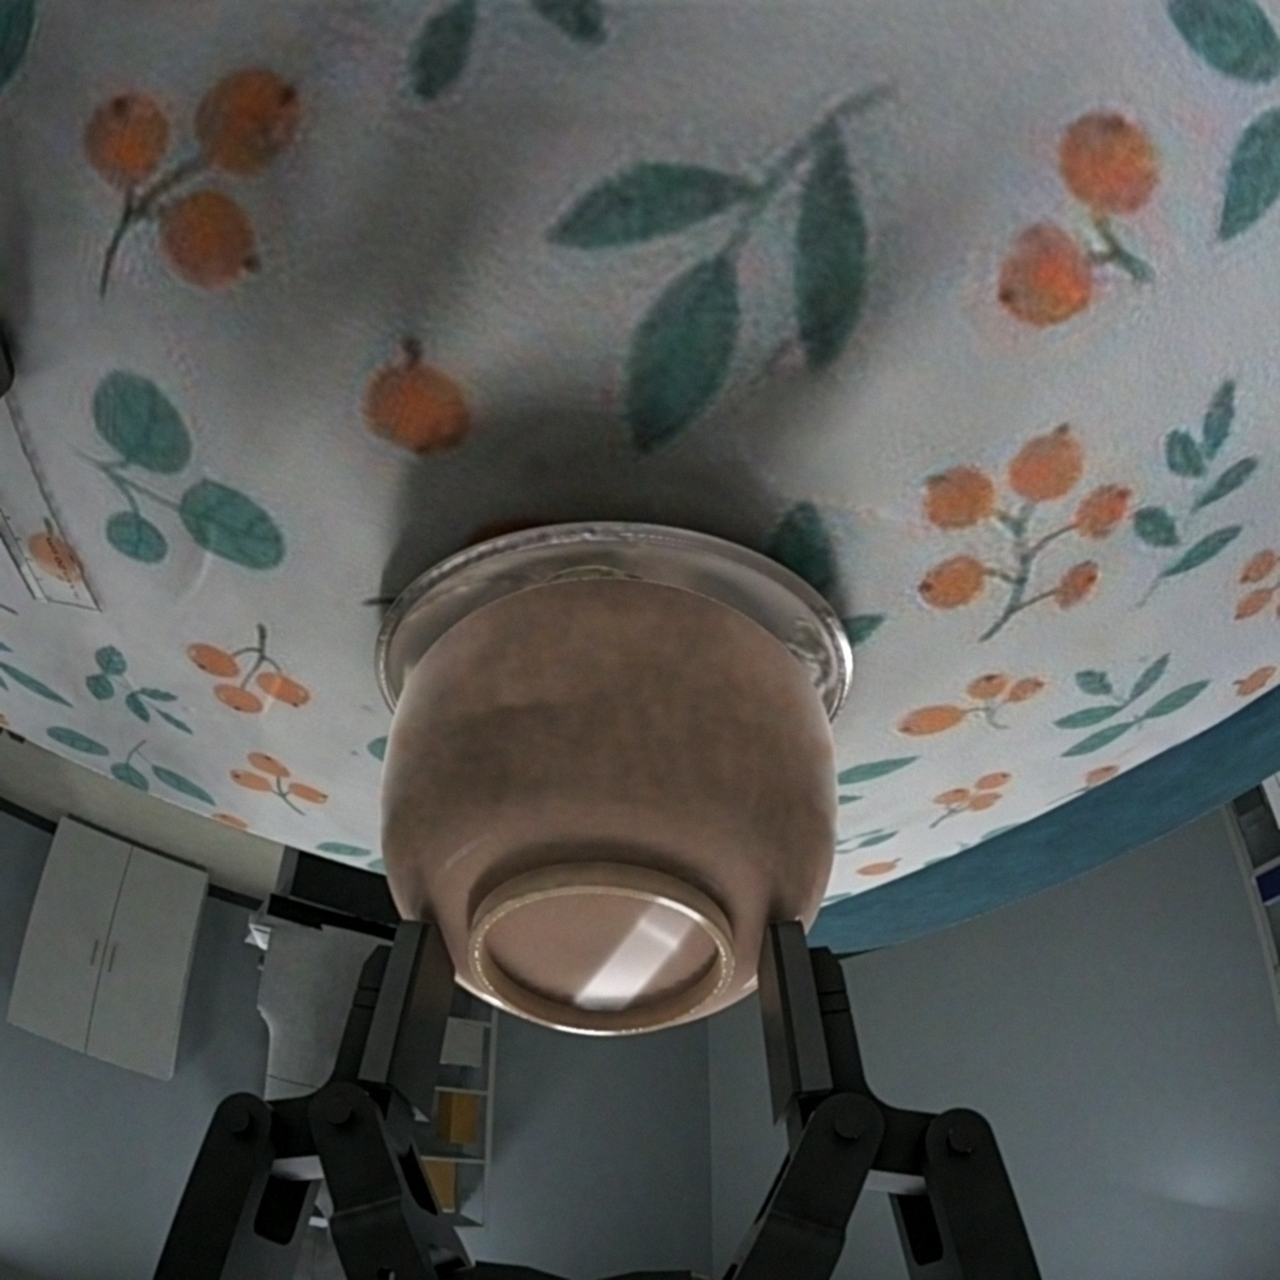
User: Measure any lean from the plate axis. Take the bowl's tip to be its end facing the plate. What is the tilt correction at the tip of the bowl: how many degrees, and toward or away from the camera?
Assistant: 25.1° toward the camera
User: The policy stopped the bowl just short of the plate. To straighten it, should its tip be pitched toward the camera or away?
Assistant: Its tip should be pitched toward the camera.
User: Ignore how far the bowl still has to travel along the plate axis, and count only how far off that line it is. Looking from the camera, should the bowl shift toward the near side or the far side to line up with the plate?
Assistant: Far side
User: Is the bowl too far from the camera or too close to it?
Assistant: Too close to the camera, by 6 mm.
